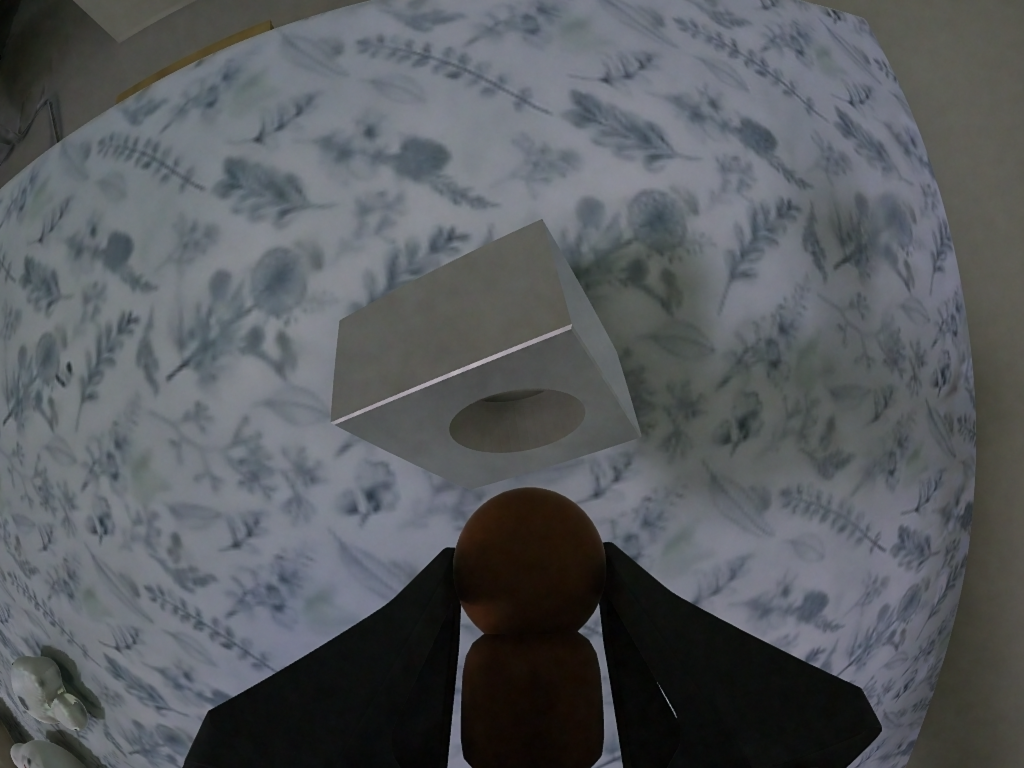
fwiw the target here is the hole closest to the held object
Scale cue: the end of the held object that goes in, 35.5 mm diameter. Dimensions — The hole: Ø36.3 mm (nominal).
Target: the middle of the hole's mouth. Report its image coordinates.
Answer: (518, 424)
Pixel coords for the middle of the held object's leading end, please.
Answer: (527, 489)
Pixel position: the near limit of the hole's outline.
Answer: (512, 390)
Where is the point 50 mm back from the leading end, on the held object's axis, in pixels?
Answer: (532, 695)
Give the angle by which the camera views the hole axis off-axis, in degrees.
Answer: 64 deg
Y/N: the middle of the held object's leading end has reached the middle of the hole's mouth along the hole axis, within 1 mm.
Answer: No
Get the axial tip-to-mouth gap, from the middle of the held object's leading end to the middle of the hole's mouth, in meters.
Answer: 0.0185 m
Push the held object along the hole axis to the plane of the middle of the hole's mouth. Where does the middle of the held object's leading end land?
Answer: (517, 423)
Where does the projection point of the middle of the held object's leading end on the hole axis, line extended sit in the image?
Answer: (528, 490)
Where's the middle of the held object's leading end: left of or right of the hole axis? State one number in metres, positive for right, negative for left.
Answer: -0.0001
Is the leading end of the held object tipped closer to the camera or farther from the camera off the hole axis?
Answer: Closer
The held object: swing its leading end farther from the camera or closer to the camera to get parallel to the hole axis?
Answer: Farther
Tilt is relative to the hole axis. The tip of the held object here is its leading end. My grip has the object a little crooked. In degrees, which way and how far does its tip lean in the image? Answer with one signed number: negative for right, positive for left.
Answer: -7°
